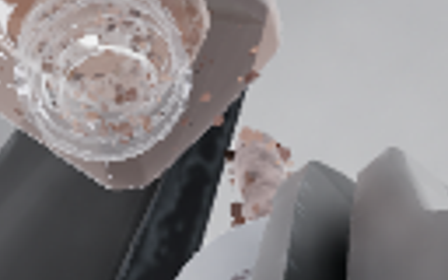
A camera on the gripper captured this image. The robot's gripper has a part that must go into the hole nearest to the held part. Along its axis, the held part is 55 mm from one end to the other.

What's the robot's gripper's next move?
Tilt the part's back end 5.4° to the right and 6.1° away from the viewer, pivoting on its leading end. Shift the part 8.0 mm to the left and 3.5 mm toward the viewer. Then slide it straight in.
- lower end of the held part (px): [253, 145]
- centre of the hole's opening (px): [109, 96]
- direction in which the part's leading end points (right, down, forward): [-0.19, -0.36, 0.92]
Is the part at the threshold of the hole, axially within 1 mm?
no
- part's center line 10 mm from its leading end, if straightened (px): [283, 218]
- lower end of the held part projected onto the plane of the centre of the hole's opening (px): [232, 98]
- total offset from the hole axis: 8.7 mm
